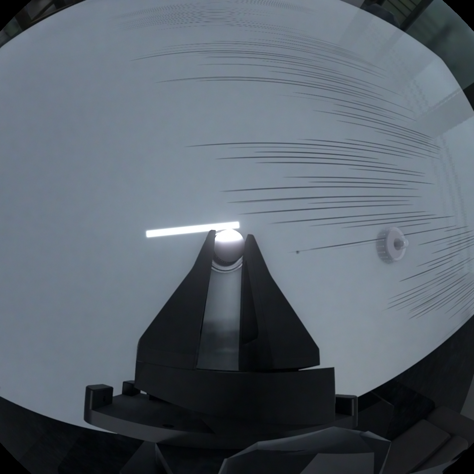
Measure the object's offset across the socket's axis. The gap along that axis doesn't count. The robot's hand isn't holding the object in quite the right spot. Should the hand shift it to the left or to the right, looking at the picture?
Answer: It should shift it to the left.
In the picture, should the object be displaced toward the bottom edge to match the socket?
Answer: Yes
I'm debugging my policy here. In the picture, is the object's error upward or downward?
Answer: Upward
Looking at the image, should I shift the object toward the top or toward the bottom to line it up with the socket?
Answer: Shift it toward the bottom of the image.
